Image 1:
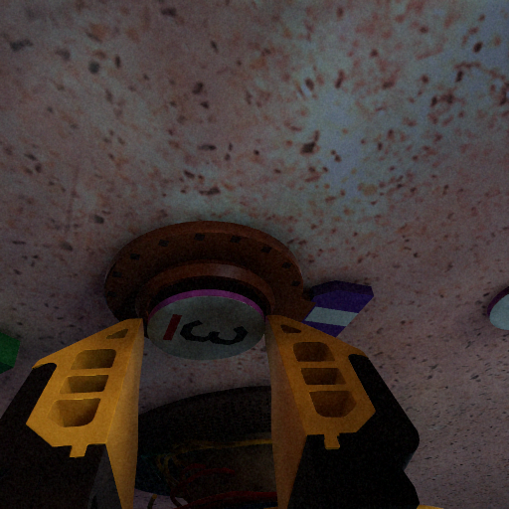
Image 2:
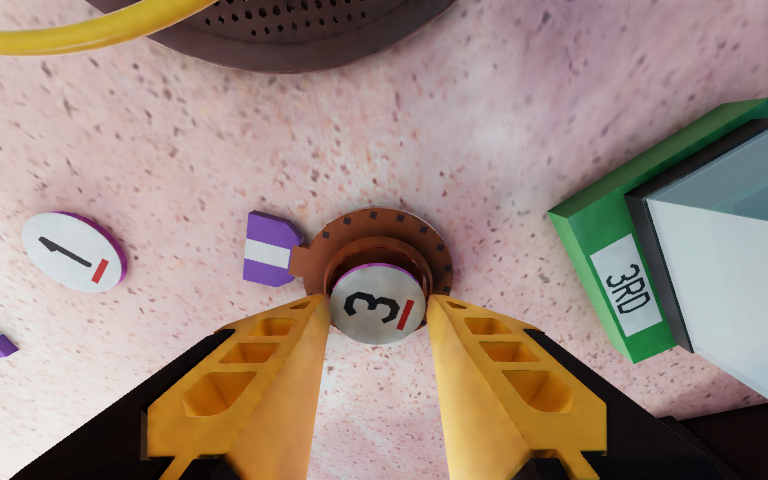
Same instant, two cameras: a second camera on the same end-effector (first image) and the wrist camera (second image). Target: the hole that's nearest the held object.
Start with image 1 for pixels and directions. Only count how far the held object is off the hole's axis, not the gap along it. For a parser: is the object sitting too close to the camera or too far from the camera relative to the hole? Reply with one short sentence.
It is too close to the camera.
